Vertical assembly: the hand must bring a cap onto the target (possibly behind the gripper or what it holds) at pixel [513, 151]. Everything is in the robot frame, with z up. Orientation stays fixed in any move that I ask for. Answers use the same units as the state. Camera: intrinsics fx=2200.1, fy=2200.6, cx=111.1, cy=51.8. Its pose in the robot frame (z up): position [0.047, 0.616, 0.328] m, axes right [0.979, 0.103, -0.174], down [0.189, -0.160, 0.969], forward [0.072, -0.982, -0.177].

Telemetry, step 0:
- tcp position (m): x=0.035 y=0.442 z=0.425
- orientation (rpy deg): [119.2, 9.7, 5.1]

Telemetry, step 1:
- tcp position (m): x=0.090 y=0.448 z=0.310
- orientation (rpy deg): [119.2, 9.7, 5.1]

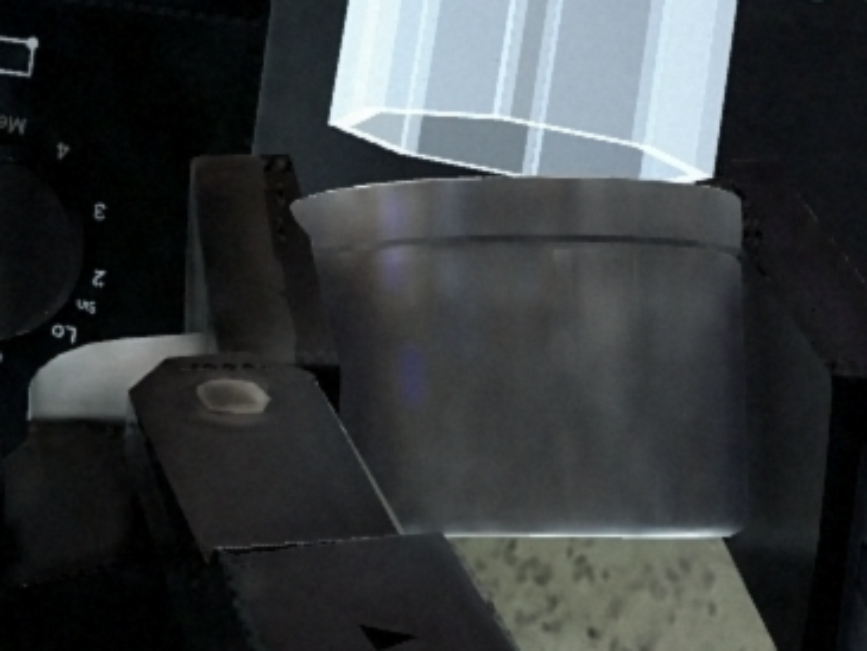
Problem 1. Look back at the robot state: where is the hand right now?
x=0.090 y=0.448 z=0.310
